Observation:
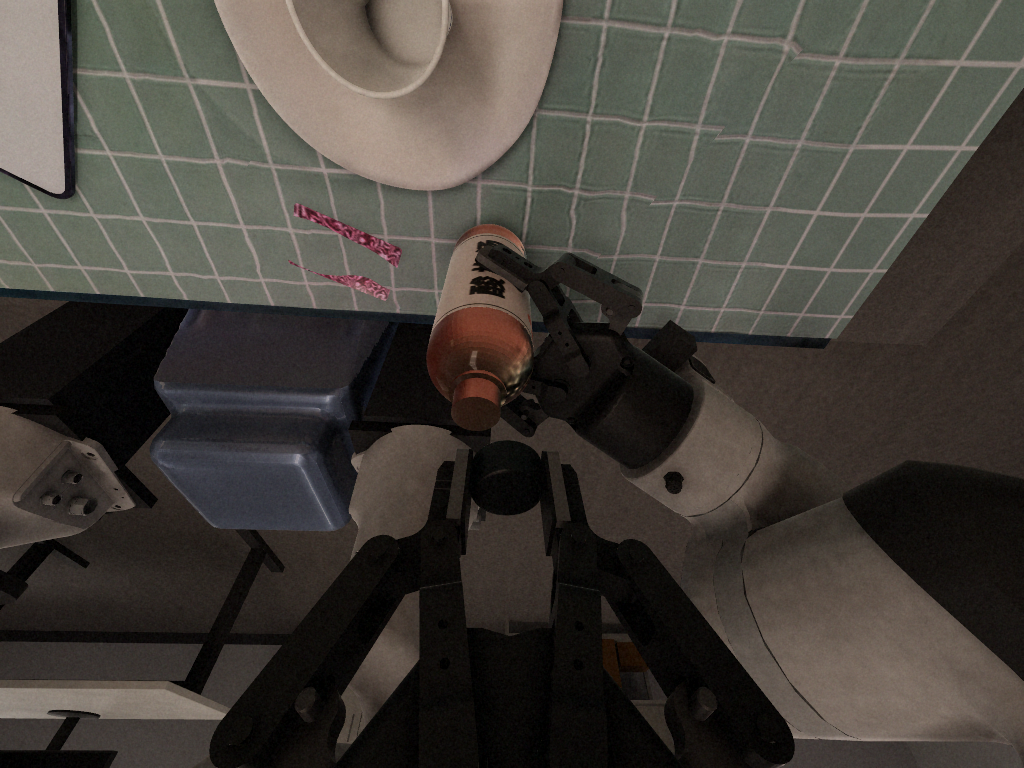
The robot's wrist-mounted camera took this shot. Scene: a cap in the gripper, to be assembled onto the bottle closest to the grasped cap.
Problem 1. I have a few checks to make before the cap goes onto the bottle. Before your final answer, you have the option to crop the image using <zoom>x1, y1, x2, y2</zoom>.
<zoom>430, 370, 620, 560</zoom>
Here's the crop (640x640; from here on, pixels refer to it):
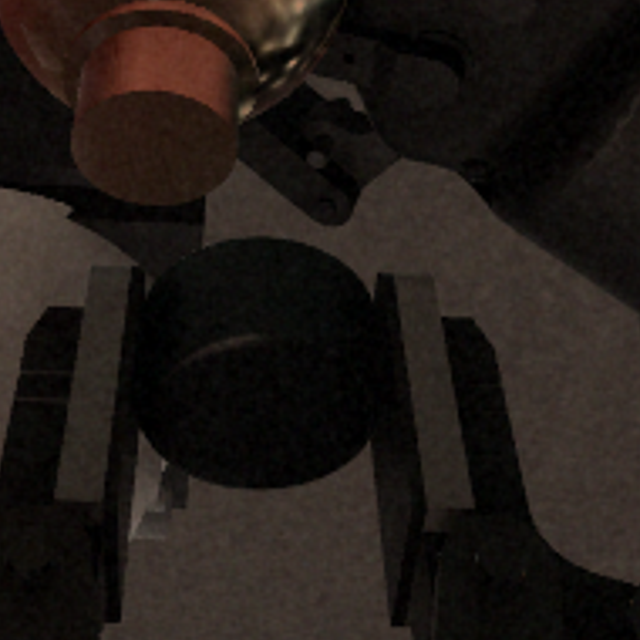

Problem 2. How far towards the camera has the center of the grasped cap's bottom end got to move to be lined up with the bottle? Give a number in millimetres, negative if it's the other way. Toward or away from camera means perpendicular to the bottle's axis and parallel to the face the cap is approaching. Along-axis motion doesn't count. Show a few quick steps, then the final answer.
Leading end at x=259, y=320, bottle at x=154, y=150
Gap along the axis ≈ 31.3 mm
Pushed straight on, it lands at x=260, y=148
Its miss has a component of 6.7 px closer to the camera
Scale that way ≈ 4.59 px/mm
Offset = 6.7 / 4.59 = 1.5 mm
=> -1.5

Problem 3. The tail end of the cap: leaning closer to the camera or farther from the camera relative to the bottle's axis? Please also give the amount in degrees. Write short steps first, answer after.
If it were straight, the cap would be seen about 54° from end-on
It's seen about 47° from end-on
Its tail end leans 54 - 47 = 7° closer to the camera, so its leading end points farther from the camera
=> 7 deg closer

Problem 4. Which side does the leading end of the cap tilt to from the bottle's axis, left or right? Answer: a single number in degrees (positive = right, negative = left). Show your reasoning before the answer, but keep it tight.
Leading end at x=259, y=320
10 mm back along its center line: x=258, y=379
If it were straight, that would be at x=258, y=384
The difference has a component of 0.4 px left
At about 7.89 px/mm, that's 0.4 / 7.89 = 0.1 mm
Its tail end leans asin(0.1 / 10) = 1° that way, so its leading end points right
=> 1

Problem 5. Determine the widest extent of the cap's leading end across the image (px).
231

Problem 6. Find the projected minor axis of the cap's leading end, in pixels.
161

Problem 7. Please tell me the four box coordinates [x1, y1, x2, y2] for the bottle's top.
[70, 89, 237, 205]

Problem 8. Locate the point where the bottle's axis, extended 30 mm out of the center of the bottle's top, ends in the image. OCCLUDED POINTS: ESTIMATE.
x=139, y=313

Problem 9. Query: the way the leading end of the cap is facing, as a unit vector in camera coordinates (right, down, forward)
[-0.01, -0.58, 0.82]
